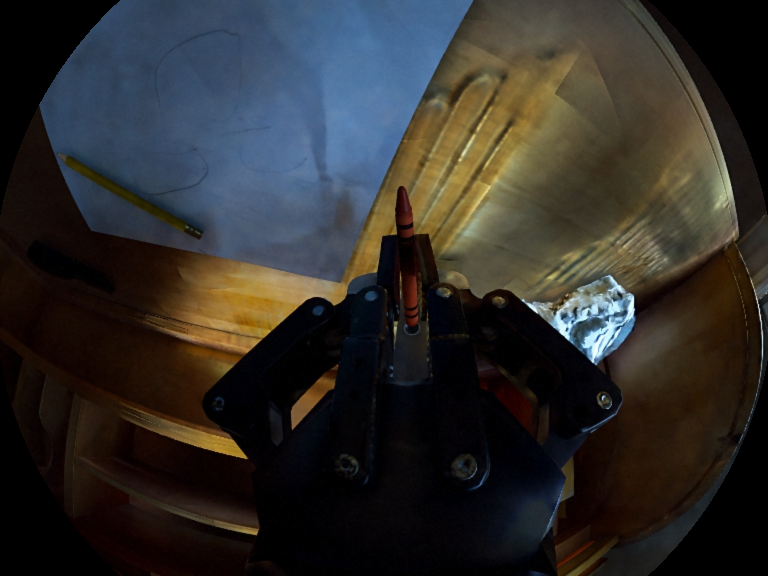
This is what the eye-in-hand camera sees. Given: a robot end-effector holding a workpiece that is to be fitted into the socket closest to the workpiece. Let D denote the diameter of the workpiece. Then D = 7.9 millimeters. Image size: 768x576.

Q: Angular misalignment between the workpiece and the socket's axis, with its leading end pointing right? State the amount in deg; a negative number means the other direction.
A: -2

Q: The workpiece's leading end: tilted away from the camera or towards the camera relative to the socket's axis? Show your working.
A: If it were straight, the workpiece would be seen about 25° from end-on
It's seen about 41° from end-on
Its tail end leans 41 - 25 = 16° away from the camera, so its leading end points towards the camera
Answer: Towards

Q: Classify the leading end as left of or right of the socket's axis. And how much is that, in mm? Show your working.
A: Leading end at (411, 322), socket at (412, 327)
Gap along the axis ≈ 9.1 mm
Pushed straight in, it lands at (412, 328)
Its miss has a component of 0.3 px right
Scale that way ≈ 1.54 px/mm
Offset = 0.3 / 1.54 = 0.2 mm
Answer: 0.2 mm right
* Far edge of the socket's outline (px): (411, 321)
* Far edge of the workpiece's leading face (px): (411, 317)
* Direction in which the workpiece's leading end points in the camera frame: [0.11, 0.74, 0.66]
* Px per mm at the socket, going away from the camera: 1.4
